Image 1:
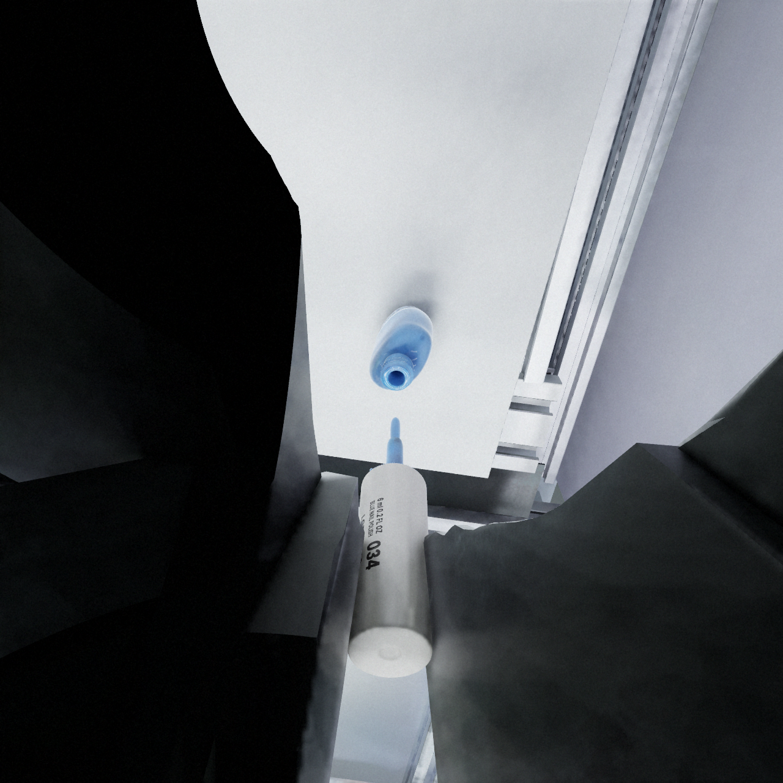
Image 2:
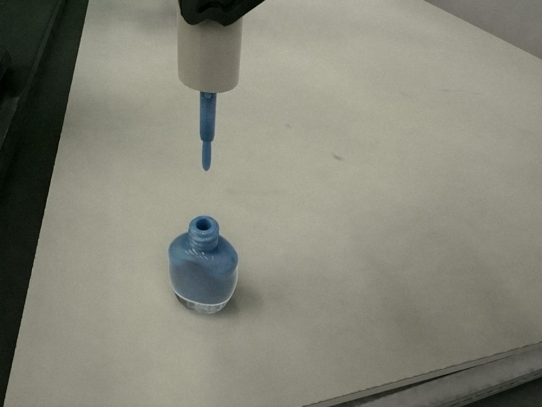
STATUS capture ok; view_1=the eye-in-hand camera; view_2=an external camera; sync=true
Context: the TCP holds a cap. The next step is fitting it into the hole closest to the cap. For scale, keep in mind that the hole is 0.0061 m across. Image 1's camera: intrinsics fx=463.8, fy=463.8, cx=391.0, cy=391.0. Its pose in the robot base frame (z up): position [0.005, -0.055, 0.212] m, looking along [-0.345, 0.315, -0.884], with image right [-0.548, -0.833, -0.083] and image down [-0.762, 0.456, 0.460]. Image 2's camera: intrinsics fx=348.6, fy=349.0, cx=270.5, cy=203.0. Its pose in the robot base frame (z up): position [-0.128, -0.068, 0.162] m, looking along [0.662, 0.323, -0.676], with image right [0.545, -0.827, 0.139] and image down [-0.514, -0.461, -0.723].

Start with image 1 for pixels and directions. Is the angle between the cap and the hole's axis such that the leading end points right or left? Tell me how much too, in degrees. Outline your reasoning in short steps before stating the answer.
Leading end at (395, 418)
50 mm back along its center line: (392, 534)
If it were straight, that would be at (378, 532)
The difference has a component of 14.1 px right
At about 4.44 px/mm, that's 14.1 / 4.44 = 3.2 mm
Its rear end leans asin(3.2 / 50) = 4° that way, so its leading end points left
=> Left, 4°
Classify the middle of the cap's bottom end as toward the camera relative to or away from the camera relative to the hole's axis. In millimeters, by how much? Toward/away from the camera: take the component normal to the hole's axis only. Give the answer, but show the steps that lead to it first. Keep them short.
Image 1: leading end at (395, 418), hole at (396, 378)
Image 2: leading end at (206, 169), hole at (203, 224)
Let g be the gap along the axis, d the offset away from image 1's camera, and s the offset to the right in image 1
s ≈ 1.9 mm
In image 1 it looks 12.8 mm out along the axis: 0.44 g + 0.9 d - 0.01 s = 12.8
In image 2 it looks 18.9 mm out along the axis: 0.68 g - 0.11 d - 0.72 s = 18.9
Solving: g = 29.8 mm, d = -0.3 mm
=> Toward, 0.3 mm
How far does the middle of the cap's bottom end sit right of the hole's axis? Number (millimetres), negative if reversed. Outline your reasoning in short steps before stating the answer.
Leading end at (395, 418), hole at (396, 378)
Gap along the axis ≈ 29.7 mm
Pushed straight in, it lands at (401, 378)
Its miss has a component of 4.9 px right
Scale that way ≈ 2.65 px/mm
Offset = 4.9 / 2.65 = 1.8 mm
=> 1.8
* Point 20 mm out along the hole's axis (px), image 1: (392, 404)
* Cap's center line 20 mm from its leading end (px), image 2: (207, 121)
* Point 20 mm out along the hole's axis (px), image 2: (204, 187)
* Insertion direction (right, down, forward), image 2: [-0.14, 0.72, 0.68]
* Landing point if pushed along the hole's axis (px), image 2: (205, 227)
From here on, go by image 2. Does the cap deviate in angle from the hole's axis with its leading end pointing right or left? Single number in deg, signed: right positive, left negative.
0
